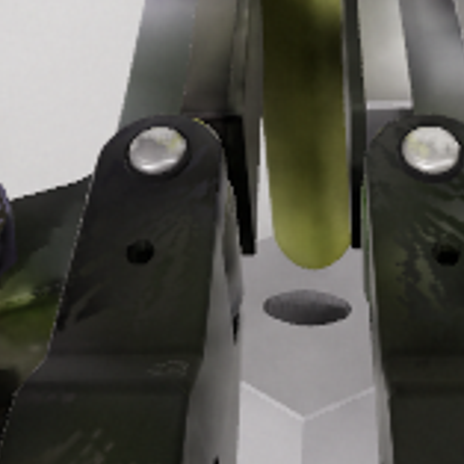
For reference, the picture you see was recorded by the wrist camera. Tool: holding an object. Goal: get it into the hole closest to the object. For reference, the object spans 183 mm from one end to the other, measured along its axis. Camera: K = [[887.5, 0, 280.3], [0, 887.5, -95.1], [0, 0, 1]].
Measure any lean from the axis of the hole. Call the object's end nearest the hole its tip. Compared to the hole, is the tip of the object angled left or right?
Right.
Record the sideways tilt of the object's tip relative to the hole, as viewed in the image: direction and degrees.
Right, 4°
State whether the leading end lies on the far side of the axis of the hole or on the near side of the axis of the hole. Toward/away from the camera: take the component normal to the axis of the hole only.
near side
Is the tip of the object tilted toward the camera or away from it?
away
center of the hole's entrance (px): (307, 307)
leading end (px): (314, 254)
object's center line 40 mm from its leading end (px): (304, 39)
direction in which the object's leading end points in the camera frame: [0.05, 0.92, 0.39]
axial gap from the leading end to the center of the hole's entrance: 20.1 mm
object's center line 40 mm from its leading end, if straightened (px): (325, 31)
